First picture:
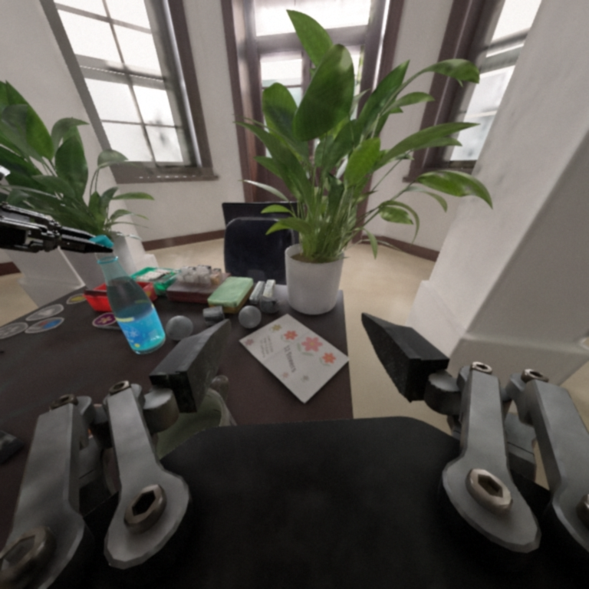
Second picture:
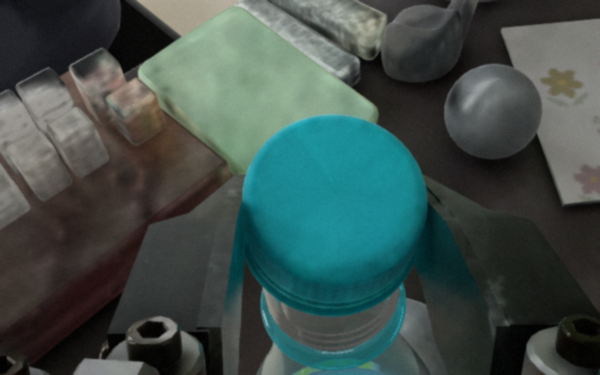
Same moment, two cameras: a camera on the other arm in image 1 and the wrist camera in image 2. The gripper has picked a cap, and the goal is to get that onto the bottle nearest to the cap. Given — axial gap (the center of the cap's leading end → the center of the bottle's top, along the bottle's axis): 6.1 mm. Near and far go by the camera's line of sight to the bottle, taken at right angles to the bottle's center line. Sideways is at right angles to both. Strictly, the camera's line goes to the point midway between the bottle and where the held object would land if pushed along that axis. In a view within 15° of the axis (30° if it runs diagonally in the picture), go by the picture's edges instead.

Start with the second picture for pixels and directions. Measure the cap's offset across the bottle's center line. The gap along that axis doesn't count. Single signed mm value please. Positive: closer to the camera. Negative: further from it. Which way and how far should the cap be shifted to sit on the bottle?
2.9

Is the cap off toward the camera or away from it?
away

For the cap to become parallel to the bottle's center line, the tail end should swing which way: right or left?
Left

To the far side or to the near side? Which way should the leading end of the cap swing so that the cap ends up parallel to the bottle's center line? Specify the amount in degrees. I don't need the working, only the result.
13.2 degrees to the near side

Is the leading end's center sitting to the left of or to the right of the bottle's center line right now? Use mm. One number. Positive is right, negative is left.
0.5
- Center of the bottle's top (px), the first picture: (103, 251)
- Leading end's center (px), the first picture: (103, 247)
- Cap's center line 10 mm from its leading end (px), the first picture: (99, 242)
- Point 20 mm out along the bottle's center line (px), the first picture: (97, 240)
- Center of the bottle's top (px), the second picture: (329, 260)
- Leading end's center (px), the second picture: (329, 229)
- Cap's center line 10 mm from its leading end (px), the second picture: (333, 208)
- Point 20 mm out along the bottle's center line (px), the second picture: (324, 197)
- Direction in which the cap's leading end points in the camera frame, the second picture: [-0.02, 0.40, 0.92]
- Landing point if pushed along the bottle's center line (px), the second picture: (330, 247)
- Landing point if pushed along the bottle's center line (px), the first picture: (105, 251)
